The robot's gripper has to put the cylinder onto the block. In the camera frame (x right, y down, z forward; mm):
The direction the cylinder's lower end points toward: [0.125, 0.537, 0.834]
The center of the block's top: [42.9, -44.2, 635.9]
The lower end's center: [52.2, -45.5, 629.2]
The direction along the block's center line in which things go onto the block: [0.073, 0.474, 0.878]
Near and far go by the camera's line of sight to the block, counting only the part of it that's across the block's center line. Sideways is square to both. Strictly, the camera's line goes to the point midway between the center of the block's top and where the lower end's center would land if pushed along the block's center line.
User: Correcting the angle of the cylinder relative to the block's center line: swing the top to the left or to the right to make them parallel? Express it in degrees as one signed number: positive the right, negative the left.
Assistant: 3

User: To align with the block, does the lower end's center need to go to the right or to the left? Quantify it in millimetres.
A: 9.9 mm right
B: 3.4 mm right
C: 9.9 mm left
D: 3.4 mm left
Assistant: C

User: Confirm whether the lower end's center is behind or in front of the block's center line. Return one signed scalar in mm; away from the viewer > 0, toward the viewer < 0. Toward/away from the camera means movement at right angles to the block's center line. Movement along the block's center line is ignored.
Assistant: -1.9

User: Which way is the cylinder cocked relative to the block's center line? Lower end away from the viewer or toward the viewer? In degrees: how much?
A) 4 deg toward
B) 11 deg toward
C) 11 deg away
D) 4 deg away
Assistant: A
